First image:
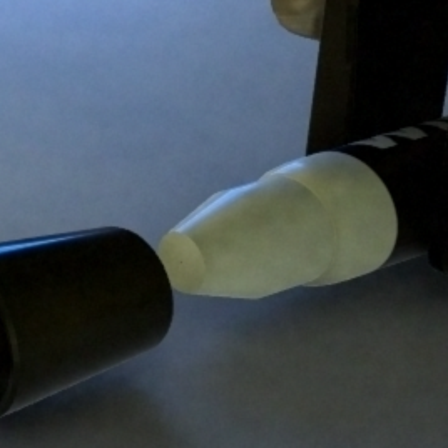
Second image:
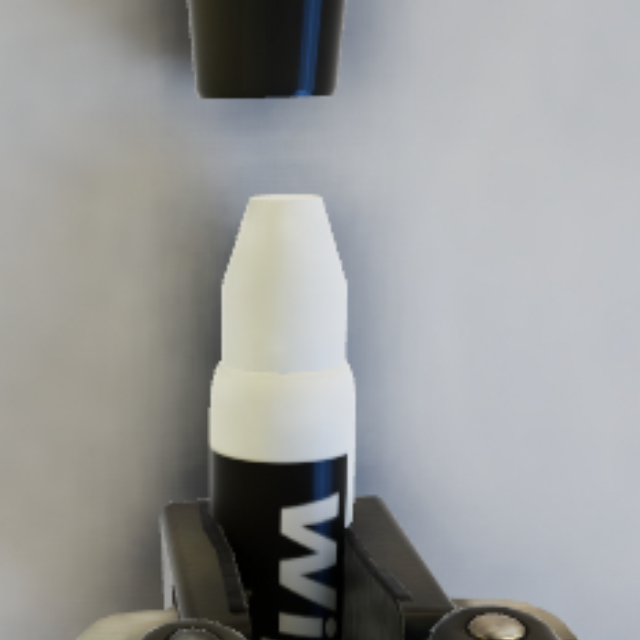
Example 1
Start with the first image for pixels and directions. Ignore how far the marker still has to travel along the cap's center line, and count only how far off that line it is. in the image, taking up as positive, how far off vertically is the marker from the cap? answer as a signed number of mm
+1.2 mm

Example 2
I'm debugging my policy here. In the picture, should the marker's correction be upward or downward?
Downward

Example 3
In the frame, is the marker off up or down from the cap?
up

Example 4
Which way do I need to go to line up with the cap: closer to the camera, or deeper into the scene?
Closer to the camera.

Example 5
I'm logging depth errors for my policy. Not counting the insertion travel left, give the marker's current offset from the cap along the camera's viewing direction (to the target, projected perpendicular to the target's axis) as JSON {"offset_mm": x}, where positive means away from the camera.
{"offset_mm": 2.0}
